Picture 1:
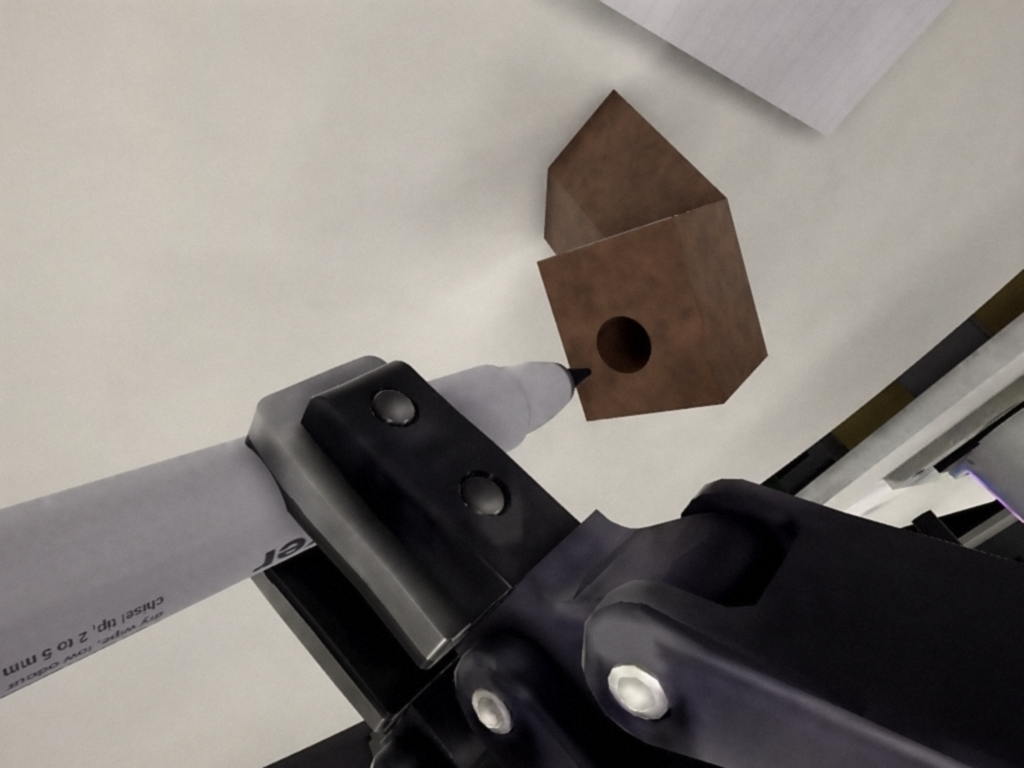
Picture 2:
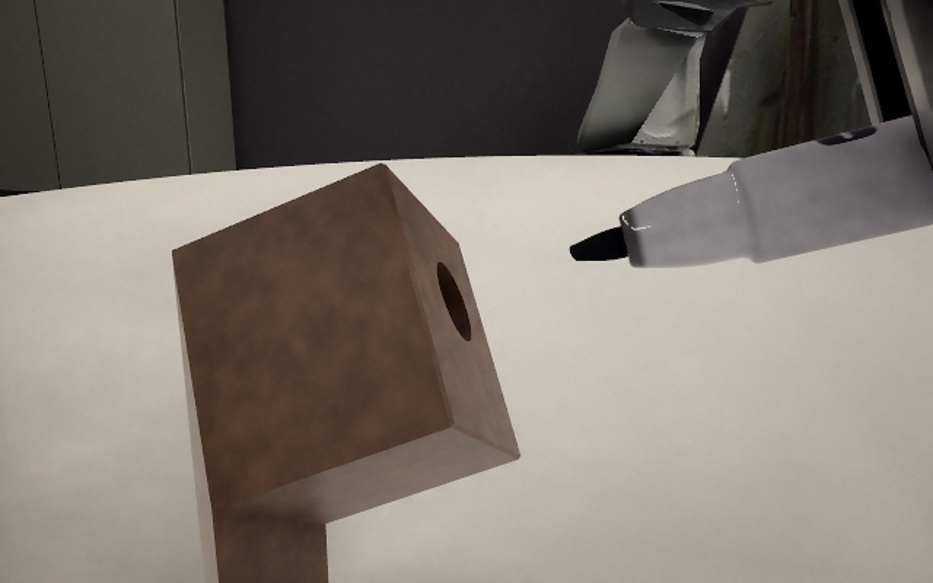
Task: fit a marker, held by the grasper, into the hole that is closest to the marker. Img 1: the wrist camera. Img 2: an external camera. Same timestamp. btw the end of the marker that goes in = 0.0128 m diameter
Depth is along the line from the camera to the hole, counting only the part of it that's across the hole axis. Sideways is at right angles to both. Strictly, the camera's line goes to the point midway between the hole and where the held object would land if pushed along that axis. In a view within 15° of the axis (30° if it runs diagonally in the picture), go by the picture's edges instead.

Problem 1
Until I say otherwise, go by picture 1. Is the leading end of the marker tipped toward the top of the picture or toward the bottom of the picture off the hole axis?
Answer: Down

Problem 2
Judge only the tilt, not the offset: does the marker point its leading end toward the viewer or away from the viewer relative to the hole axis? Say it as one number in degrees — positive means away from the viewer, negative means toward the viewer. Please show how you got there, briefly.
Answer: If it were straight, the marker would be seen about 35° from end-on
It's seen about 38° from end-on
Its rear end leans 38 - 35 = 3° away from the viewer, so its leading end points toward the viewer
Answer: -3

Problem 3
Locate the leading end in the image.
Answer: (583, 373)

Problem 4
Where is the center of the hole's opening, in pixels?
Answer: (623, 345)

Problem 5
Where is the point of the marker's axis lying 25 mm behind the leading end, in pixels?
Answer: (503, 404)

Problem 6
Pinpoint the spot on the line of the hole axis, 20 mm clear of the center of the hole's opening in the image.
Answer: (581, 371)

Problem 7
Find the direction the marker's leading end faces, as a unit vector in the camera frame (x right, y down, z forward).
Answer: [0.66, -0.24, 0.72]

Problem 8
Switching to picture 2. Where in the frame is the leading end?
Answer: (570, 254)

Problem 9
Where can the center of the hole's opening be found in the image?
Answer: (454, 301)

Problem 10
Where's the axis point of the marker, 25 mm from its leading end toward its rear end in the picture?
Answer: (730, 216)

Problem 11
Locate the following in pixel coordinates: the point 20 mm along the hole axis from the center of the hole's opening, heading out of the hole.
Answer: (570, 258)

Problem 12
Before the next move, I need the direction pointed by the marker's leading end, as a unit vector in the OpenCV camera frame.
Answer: [-0.96, 0.23, 0.15]

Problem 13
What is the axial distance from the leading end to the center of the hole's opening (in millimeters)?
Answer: 20.3

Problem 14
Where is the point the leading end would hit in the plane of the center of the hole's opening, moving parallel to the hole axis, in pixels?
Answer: (453, 298)

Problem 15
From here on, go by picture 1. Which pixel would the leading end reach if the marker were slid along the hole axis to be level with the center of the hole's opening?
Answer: (624, 346)
